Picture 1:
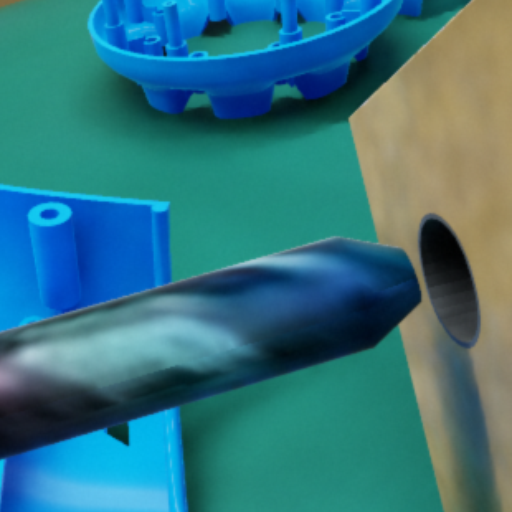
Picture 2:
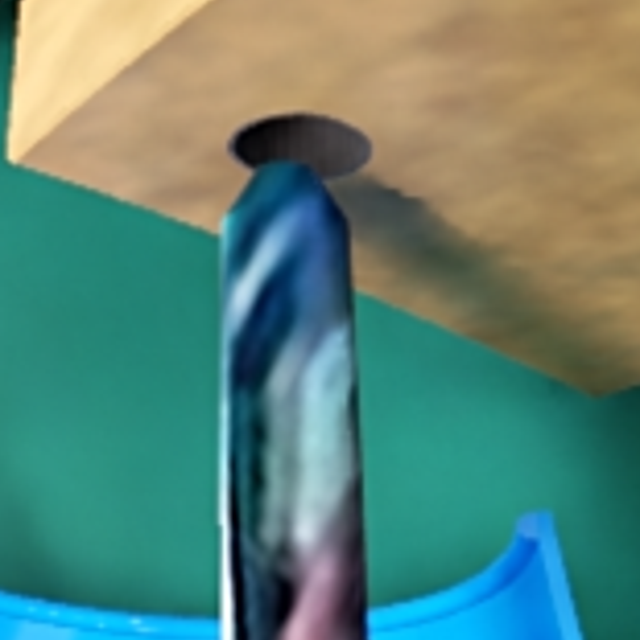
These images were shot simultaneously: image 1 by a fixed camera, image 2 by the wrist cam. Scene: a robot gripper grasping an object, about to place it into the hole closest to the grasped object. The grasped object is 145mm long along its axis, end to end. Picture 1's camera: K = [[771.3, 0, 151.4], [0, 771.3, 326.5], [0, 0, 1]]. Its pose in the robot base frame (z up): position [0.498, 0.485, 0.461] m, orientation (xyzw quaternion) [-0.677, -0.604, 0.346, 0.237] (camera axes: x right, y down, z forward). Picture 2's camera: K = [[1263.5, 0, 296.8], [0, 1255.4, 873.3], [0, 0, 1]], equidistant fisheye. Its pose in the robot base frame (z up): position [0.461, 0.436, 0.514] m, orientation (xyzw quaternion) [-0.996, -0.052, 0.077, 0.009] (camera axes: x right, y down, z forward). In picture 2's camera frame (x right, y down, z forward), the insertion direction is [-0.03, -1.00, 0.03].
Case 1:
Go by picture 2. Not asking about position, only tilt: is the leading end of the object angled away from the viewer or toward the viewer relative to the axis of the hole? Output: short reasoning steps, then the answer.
Leading end at [285, 172]
30 mm back along its center line: [292, 458]
If it were straight, that would be at [293, 451]
The difference has a component of 8.2 px away from the viewer
At about 3.9 px/mm, that's 8.2 / 3.9 = 2.1 mm
Its back end leans asin(2.1 / 30) = 4° that way, so its leading end points toward the viewer
Answer: Toward
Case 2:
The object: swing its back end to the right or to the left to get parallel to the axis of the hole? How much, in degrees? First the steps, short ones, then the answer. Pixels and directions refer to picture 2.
Leading end at [285, 172]
30 mm back along its center line: [292, 458]
If it were straight, that would be at [293, 451]
The difference has a component of 1.1 px to the left
At about 11.26 px/mm, that's 1.1 / 11.26 = 0.1 mm
Its back end leans asin(0.1 / 30) = 0° that way
Answer: 0 degrees
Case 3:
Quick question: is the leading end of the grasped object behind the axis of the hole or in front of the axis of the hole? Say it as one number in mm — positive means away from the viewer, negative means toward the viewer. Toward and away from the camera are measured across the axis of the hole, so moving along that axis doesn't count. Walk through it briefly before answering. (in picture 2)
Picture 2: leading end at [285, 172], hole at [300, 148]
Picture 1: leading end at [410, 275], hole at [447, 280]
Let g be the gap along the axis, d the offset away from picture 2's camera, and s the offset to the right in picture 2
s ≈ -1.5 mm
In picture 2 it looks 2.4 mm out along the axis: 0.82 g + 0.57 d = 2.4
In picture 1 it looks -1.4 mm across the axis (down is positive): 0.64 d + 0.77 s = -1.4
Solving: g = 3.2 mm, d = -0.4 mm
Answer: -0.4
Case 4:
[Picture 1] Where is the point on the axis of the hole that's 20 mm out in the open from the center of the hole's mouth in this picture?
[252, 328]
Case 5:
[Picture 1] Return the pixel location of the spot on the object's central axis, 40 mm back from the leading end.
[33, 386]
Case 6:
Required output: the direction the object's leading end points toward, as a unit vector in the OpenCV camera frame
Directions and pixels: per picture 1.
[0.96, -0.28, -0.05]
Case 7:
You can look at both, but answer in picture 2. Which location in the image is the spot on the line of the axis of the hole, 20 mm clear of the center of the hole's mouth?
[306, 322]
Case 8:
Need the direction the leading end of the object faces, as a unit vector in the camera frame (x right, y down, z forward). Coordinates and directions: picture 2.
[-0.02, -1.00, -0.04]
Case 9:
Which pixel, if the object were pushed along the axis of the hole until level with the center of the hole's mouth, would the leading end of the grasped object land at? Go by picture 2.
[284, 146]
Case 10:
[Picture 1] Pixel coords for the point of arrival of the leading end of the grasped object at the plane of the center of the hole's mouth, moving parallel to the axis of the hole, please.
[441, 267]
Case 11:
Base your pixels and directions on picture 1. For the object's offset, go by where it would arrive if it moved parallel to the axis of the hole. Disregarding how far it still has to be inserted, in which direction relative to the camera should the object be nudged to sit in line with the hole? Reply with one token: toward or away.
toward
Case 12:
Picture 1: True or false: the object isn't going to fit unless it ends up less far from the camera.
True
